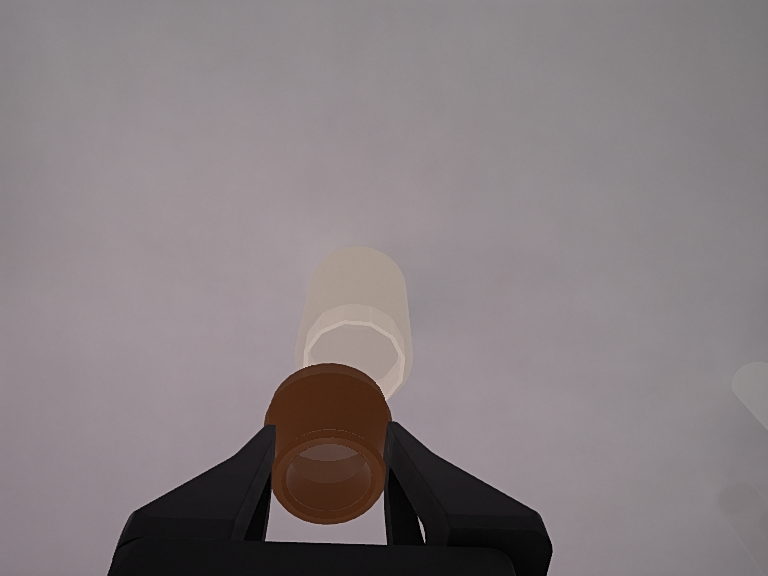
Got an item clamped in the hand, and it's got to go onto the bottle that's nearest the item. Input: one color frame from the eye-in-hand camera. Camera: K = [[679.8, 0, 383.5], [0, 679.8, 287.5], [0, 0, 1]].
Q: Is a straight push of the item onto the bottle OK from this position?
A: No. Tilt the item's back end 4° to the left, pivoting on its leading end. Move the item 7 mm to the right and 13 mm nearer to the camera. Then slide it straight on.
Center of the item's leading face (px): [328, 413]
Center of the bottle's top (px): [353, 366]
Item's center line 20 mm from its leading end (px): [328, 451]
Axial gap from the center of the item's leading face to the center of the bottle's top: 11 mm
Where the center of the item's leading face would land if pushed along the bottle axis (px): [330, 396]
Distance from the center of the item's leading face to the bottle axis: 14 mm
